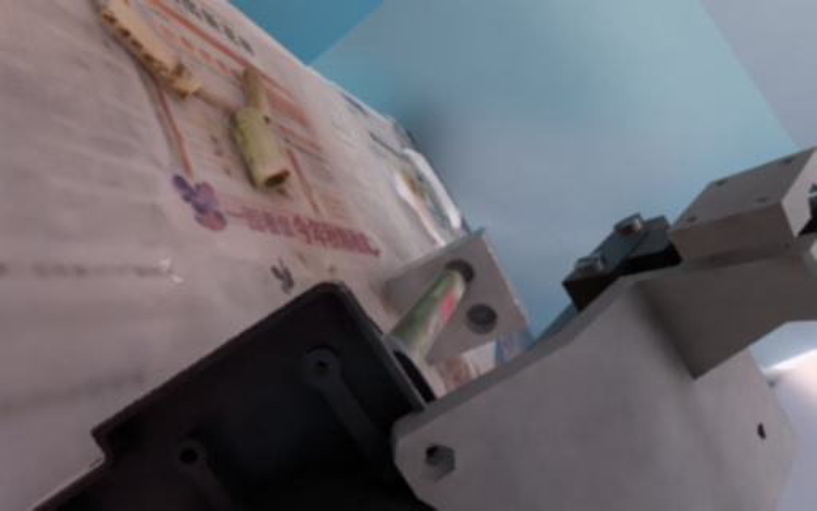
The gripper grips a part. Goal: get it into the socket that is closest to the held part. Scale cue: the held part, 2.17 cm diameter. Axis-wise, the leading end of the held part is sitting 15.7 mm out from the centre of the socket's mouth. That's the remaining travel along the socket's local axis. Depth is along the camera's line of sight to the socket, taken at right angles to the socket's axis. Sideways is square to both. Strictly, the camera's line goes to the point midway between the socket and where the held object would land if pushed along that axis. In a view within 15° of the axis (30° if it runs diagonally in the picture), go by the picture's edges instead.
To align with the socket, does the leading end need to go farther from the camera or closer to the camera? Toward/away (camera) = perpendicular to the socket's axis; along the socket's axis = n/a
Closer
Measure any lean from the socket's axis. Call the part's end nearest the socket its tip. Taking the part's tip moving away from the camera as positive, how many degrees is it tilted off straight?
-8°
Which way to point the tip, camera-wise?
Away from the camera.
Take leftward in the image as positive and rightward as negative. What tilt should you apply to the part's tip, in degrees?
5°
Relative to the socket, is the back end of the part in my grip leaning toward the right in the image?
No
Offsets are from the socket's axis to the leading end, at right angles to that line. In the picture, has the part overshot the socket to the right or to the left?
It has overshot to the left.
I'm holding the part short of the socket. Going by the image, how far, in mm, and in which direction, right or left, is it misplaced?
2 mm, left
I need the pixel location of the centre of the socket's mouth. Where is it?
(457,274)
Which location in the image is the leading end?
(449,284)
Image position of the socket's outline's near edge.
(464,260)
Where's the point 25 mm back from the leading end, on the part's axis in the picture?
(440,297)
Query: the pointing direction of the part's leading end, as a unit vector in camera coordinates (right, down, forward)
[0.33, -0.28, 0.90]
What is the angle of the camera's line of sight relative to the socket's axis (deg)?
15
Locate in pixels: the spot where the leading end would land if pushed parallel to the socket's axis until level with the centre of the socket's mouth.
(452,278)
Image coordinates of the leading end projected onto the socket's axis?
(455,280)
